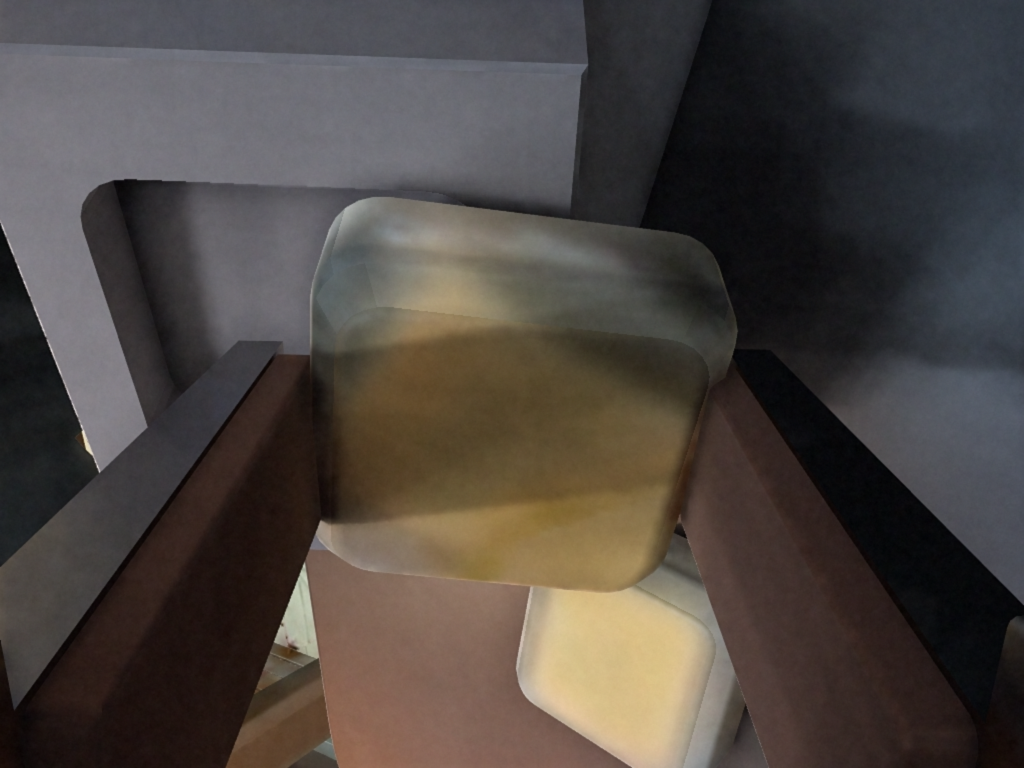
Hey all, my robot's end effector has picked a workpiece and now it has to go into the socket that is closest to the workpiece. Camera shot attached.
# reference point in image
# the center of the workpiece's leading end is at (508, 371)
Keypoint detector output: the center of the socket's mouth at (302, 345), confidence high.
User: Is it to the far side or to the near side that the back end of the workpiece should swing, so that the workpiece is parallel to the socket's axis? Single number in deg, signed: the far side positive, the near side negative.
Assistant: 6
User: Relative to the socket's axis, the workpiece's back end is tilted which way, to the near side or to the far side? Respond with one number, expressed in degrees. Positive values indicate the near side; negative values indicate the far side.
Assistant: 6
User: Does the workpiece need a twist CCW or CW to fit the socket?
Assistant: It needs a 6° twist CCW.
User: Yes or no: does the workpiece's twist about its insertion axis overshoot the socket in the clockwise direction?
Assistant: Yes
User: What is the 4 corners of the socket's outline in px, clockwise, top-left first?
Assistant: (65, 176), (488, 192), (484, 474), (159, 463)
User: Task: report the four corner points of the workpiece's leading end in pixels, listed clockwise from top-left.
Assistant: (329, 184), (732, 232), (646, 516), (324, 484)
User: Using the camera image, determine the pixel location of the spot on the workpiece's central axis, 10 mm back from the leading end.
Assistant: (507, 441)
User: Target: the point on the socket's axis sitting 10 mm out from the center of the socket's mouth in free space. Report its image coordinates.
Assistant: (282, 420)
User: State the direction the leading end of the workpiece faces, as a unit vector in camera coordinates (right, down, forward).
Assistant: [0.00, -0.61, 0.79]
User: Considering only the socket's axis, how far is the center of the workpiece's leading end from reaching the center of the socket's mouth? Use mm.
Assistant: 3.0 mm
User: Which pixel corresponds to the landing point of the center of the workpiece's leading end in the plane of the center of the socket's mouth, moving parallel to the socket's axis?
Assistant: (509, 350)
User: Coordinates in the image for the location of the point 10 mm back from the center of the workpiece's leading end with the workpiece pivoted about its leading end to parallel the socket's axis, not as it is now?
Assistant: (505, 450)
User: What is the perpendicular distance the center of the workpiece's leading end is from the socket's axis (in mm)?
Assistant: 19.6 mm
